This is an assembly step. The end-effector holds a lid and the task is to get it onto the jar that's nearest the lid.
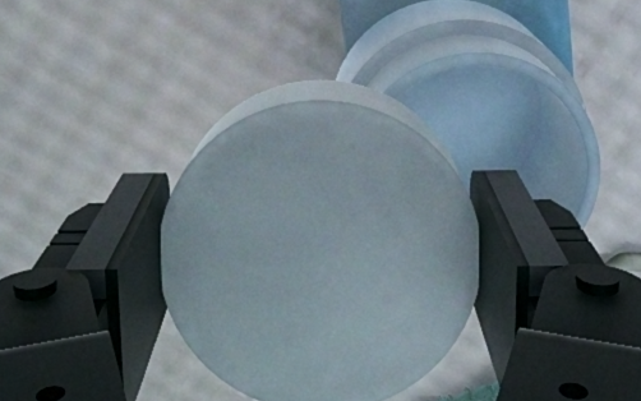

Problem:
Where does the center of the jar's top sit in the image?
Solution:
(475,176)

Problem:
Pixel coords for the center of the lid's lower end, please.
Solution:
(321,221)

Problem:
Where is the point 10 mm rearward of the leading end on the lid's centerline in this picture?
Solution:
(320,242)

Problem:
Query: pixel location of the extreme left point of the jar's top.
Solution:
(350,203)

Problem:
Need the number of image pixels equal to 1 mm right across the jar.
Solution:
5.6

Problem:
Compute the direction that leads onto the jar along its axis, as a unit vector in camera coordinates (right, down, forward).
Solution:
[-0.01, -0.18, 0.98]

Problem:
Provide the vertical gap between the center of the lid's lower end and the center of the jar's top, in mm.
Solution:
5

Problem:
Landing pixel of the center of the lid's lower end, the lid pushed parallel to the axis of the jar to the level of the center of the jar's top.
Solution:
(321,208)

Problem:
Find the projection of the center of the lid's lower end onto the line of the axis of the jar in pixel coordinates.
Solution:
(480,187)

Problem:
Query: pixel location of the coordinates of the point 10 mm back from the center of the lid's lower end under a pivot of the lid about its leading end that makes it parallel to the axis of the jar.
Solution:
(321,246)

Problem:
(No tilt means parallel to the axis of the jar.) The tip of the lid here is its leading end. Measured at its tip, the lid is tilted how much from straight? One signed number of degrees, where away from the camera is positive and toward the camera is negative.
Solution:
+4°

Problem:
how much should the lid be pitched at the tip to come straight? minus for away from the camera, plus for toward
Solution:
+4°

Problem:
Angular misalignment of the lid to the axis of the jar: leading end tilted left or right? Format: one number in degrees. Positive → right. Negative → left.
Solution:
0

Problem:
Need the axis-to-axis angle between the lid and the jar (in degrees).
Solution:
4
